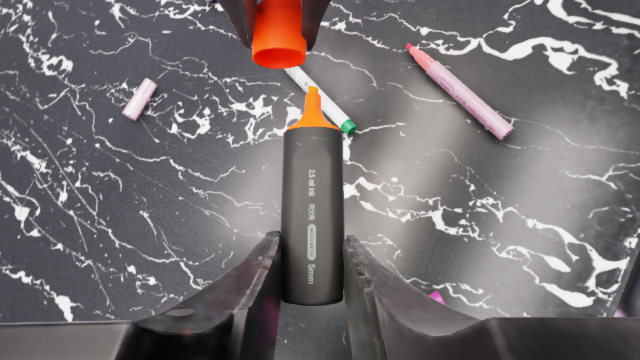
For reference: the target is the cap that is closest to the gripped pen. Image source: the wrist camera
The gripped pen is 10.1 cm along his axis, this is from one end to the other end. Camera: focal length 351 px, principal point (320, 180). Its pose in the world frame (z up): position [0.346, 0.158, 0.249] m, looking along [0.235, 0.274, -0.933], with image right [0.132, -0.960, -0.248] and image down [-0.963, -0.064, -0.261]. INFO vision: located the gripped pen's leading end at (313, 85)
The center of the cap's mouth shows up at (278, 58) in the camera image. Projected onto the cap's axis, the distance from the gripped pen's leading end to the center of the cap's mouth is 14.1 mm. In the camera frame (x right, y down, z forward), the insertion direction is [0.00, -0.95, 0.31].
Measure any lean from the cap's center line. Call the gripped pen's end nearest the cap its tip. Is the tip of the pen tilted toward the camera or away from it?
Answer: away

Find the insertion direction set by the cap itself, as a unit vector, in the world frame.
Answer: [0.99, 0.14, -0.04]

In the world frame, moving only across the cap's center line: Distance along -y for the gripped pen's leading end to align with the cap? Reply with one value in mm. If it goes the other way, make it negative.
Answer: -15.8

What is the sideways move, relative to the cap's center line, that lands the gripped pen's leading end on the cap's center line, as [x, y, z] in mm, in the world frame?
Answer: [-2.0, 15.8, 6.2]

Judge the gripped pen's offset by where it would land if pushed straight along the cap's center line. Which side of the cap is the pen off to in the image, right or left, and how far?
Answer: Right, 17.1 mm

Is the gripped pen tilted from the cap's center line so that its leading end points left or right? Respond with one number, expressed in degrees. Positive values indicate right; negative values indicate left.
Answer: 0
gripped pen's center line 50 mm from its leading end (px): (312, 181)
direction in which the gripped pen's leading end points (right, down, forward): [0.00, -0.93, 0.36]
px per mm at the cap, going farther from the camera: 1.3
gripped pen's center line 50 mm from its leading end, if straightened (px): (312, 183)
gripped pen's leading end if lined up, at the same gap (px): (277, 83)
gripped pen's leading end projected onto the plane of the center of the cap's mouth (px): (313, 61)
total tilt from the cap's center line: 3 degrees
